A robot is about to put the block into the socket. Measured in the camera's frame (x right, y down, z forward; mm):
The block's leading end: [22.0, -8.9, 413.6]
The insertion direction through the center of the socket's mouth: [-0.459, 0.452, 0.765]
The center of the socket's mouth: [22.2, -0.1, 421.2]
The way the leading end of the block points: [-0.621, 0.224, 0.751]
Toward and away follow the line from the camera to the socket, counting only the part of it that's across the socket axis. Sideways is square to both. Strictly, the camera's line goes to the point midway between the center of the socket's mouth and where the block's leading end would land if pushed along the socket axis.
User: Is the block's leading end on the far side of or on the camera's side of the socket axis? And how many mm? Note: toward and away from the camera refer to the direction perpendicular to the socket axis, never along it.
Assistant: Camera's side, 1 mm
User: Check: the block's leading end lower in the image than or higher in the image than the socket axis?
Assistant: Higher
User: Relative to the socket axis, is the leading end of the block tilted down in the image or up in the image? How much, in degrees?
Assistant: Up, 16.1°
